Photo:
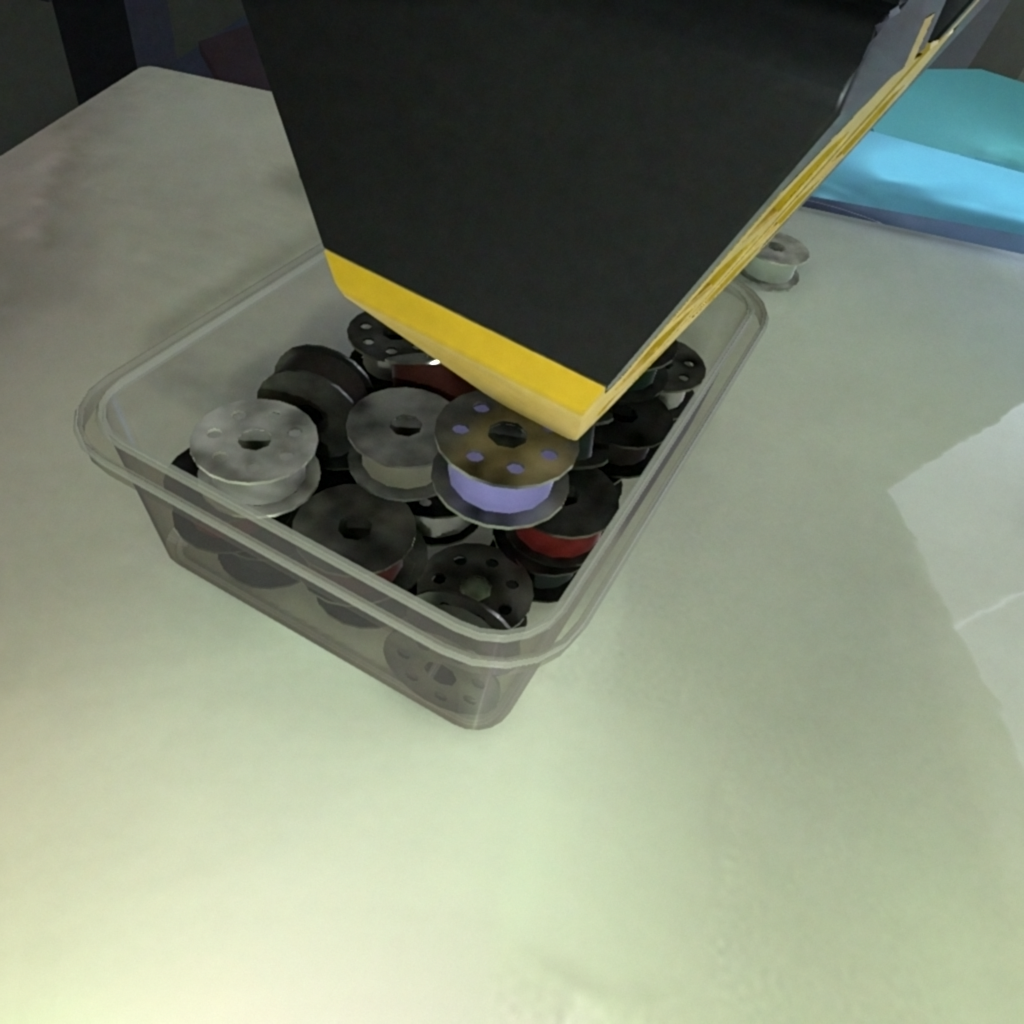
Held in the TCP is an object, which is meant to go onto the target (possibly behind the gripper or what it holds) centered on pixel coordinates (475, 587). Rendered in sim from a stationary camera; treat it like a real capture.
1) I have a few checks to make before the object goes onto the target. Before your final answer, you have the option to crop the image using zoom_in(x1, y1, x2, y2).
zoom_in(350, 380, 670, 700)
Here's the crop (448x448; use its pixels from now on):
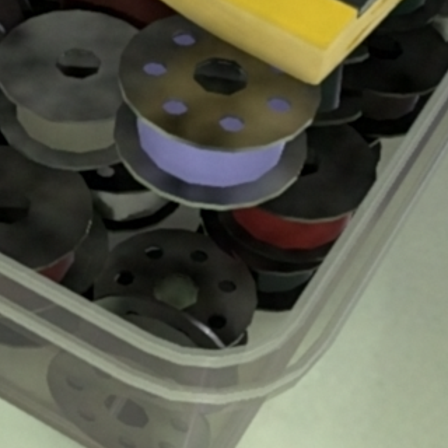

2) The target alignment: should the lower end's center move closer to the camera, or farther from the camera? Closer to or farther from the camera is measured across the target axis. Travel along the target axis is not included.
Farther

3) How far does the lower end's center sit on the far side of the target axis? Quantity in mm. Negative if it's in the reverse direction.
-1

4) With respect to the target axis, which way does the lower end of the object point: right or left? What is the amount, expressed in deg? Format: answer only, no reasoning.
0 deg
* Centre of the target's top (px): (176, 290)
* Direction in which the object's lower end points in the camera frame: [-0.13, 0.68, 0.72]
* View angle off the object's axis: 46 deg
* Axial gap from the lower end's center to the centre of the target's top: 29 mm
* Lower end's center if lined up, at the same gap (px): (200, 128)
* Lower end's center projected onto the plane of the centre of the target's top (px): (184, 298)
